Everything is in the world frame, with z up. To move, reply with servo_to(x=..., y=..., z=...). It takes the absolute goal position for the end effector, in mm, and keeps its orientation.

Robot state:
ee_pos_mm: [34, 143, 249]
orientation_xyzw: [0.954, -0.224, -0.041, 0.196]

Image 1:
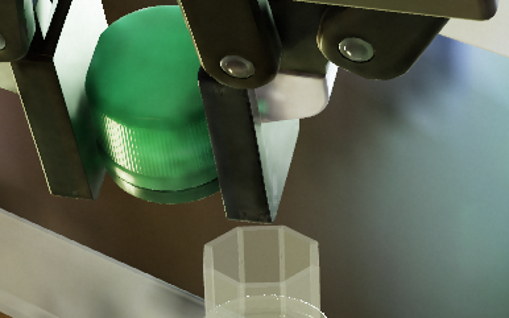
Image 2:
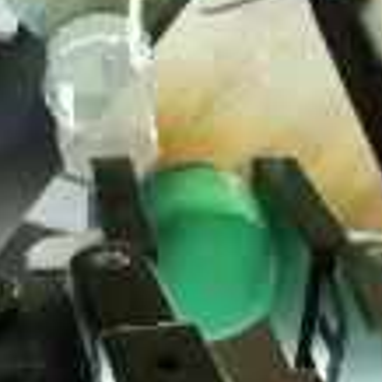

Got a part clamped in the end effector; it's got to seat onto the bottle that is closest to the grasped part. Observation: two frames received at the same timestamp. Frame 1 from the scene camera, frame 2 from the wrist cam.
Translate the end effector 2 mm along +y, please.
servo_to(x=34, y=145, z=249)

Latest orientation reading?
[0.954, -0.224, -0.041, 0.196]
